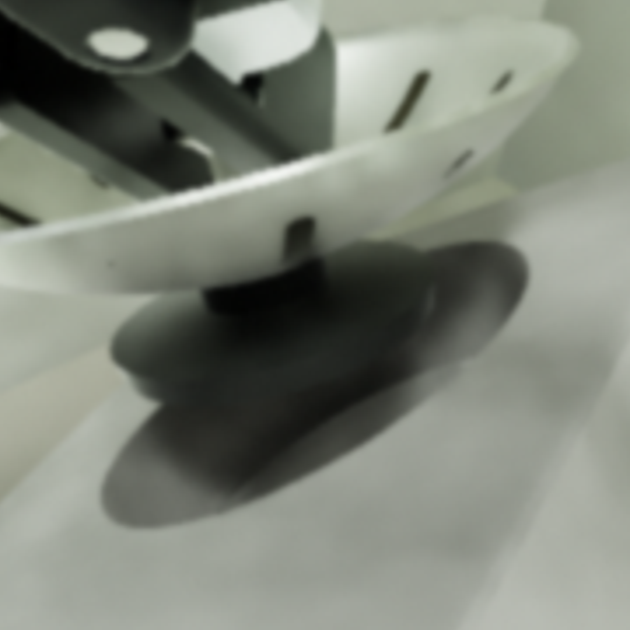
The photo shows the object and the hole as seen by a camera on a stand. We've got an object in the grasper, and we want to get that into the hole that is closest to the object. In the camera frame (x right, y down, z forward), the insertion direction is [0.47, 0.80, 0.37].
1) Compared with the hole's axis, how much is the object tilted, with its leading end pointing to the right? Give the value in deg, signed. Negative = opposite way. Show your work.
Leading end at (277, 329)
20 mm back along its center line: (237, 179)
If it were straight, that would be at (196, 194)
The difference has a component of 42.3 px to the right
At about 8.29 px/mm, that's 42.3 / 8.29 = 5.1 mm
Its back end leans asin(5.1 / 20) = 15° that way, so its leading end points to the left
=> -15
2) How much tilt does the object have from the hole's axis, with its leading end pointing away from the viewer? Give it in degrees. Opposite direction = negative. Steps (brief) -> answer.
If it were straight, the object would be seen about 75° from end-on
It's seen about 69° from end-on
Its back end leans 75 - 69 = 6° toward the viewer, so its leading end points away from the viewer
=> +6
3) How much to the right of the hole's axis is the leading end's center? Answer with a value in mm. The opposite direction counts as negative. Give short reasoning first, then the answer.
Leading end at (277, 329), hole at (306, 370)
Gap along the axis ≈ 6.9 mm
Pushed straight in, it lands at (304, 374)
Its miss has a component of 3.1 px to the left
Scale that way ≈ 7.8 px/mm
Offset = 3.1 / 7.8 = 0.4 mm
=> -0.4
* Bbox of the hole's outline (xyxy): [100, 241, 528, 527]
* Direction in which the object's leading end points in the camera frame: [0.21, 0.87, 0.45]
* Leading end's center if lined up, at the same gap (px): (279, 326)
